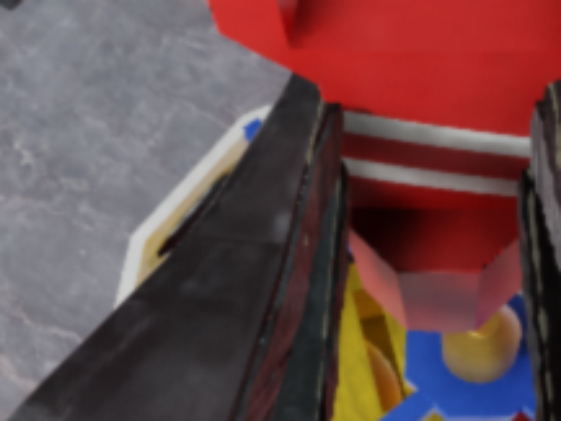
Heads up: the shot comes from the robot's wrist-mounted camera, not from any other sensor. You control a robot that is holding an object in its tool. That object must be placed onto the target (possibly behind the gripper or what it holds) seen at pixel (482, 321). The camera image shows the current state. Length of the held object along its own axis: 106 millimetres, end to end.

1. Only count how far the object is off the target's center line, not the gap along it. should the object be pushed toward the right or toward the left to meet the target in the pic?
toward the right
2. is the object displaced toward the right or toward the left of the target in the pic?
toward the left
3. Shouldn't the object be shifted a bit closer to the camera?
Yes
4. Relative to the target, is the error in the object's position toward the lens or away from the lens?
Away from the lens
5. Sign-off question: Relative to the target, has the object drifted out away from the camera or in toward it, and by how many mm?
Out away from the camera, 0.9 mm
